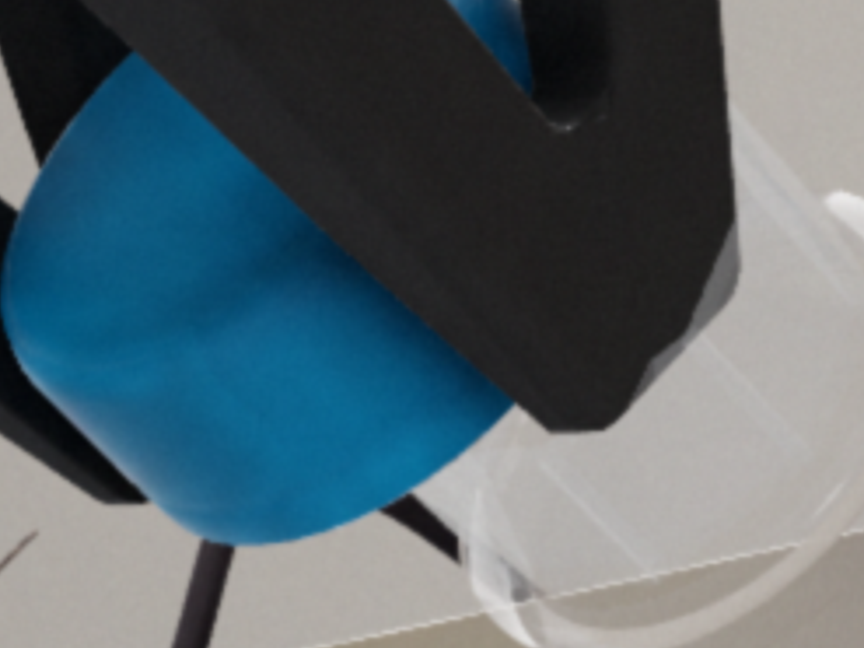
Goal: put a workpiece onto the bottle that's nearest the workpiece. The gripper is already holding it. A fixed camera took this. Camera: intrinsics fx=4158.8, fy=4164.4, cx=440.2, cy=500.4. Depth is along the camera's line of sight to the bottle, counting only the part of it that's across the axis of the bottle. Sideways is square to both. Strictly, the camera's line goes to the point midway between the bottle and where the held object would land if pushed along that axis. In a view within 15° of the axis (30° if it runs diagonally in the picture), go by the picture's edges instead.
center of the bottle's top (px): (555, 279)
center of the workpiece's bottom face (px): (385, 306)
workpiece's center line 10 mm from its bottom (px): (273, 189)
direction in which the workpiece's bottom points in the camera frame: [0.58, 0.59, 0.55]
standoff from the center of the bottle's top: 0.2 cm
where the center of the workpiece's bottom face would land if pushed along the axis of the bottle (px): (408, 329)
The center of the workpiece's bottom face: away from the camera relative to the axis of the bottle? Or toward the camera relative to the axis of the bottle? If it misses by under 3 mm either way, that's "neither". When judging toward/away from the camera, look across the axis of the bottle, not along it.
away
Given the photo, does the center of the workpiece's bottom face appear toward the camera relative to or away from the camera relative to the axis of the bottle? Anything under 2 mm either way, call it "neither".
away
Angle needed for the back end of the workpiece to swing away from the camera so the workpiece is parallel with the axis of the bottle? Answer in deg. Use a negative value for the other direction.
-1
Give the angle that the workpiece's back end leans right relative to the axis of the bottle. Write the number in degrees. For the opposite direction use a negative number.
1
